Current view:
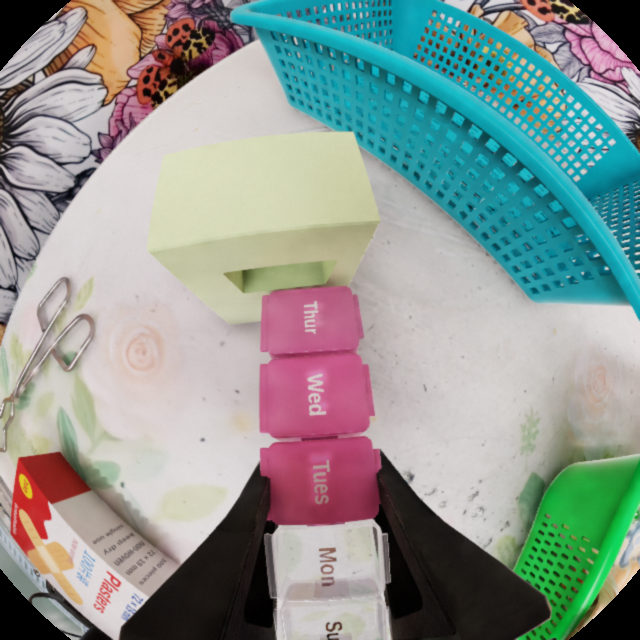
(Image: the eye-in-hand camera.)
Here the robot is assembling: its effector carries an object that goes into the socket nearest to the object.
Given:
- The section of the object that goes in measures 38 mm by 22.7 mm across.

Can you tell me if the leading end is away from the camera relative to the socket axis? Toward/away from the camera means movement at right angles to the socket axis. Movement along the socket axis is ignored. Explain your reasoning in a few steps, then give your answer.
Leading end at (311, 302), socket at (282, 278)
Gap along the axis ≈ 5.3 mm
Pushed straight in, it lands at (309, 291)
Its miss has a component of 16.2 px away from the camera
Scale that way ≈ 0.84 px/mm
Offset = 16.2 / 0.84 = 19.3 mm
=> Yes
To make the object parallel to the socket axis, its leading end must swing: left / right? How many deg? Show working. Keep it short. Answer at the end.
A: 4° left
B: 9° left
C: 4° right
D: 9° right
Leading end at (311, 302)
50 mm back along its center line: (319, 421)
If it were straight, that would be at (327, 420)
The difference has a component of 9.0 px left
At about 2.61 px/mm, that's 9.0 / 2.61 = 3.4 mm
Its rear end leans asin(3.4 / 50) = 4° that way, so its leading end points right
=> A
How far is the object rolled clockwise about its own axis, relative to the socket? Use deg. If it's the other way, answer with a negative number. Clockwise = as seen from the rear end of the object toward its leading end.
-3
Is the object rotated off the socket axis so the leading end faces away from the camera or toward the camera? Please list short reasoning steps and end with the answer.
If it were straight, the object would be seen about 74° from end-on
It's seen about 57° from end-on
Its rear end leans 74 - 57 = 17° toward the camera, so its leading end points away from the camera
=> Away
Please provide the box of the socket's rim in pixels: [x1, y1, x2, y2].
[223, 260, 337, 292]
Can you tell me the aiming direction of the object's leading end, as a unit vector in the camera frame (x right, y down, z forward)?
[-0.07, -0.87, 0.49]
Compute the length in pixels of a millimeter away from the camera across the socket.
1.0
